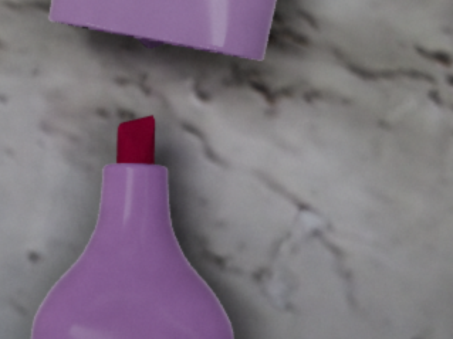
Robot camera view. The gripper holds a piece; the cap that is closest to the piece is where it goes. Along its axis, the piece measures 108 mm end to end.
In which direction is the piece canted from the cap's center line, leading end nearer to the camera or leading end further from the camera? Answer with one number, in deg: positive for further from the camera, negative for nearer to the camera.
12
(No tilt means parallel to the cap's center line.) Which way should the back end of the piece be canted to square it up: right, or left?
It should be canted left.
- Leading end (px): (136,114)
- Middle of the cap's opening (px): (155,40)
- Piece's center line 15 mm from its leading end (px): (133,250)
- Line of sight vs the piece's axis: 82°
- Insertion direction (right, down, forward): [0.18, -0.98, -0.02]
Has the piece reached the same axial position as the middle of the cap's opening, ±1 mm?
No
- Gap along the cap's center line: 0.0086 m
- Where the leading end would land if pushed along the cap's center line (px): (150,39)
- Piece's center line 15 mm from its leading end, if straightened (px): (111,245)
